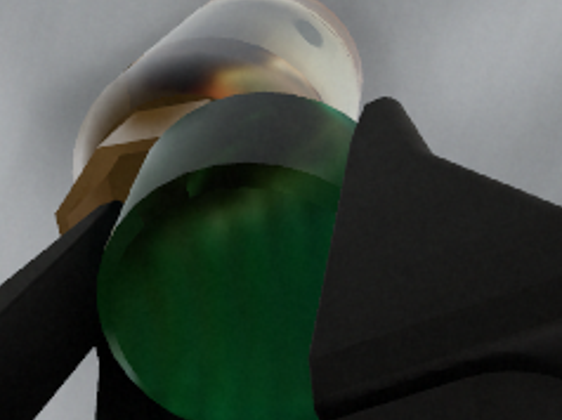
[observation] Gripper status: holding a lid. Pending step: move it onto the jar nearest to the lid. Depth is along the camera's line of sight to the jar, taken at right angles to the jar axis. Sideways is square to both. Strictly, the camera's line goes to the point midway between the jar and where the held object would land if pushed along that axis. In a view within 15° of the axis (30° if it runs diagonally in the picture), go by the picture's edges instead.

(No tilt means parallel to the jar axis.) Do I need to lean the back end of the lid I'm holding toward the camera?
Yes.

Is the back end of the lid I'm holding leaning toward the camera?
No.

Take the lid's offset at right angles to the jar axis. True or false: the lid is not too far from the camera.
True

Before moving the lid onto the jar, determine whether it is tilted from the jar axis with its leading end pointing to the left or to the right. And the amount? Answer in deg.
5° left

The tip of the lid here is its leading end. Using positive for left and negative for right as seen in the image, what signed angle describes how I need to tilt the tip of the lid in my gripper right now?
-5°
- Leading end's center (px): (269, 219)
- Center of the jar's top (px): (161, 239)
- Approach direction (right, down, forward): [0.17, -0.25, 0.95]
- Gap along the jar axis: 4.6 mm
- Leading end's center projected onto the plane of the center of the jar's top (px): (274, 206)
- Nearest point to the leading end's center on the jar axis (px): (152, 252)
